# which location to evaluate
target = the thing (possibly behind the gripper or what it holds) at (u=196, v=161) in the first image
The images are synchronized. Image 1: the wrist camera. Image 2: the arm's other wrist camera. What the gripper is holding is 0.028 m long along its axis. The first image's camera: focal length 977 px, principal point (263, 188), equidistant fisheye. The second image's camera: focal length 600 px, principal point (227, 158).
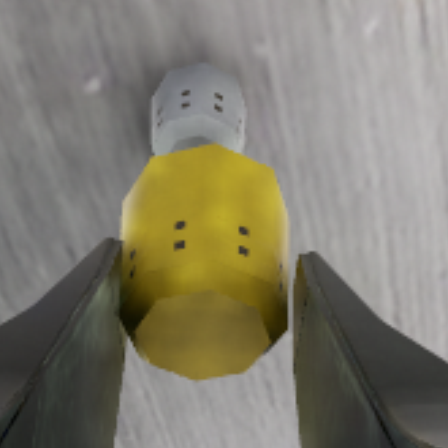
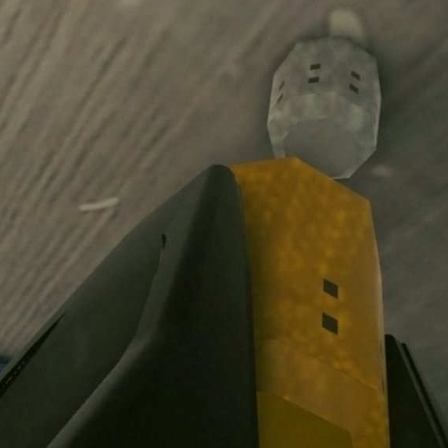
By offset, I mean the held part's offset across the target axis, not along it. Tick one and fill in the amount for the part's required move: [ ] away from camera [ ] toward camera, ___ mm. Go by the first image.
Away from camera, 4.2 mm
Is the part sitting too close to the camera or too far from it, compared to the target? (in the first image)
Too close
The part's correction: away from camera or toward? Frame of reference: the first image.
Away from the camera.
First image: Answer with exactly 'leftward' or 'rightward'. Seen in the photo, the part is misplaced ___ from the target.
rightward
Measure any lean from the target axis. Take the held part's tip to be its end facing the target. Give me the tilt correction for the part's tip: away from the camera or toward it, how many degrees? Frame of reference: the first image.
Away from the camera, 4°
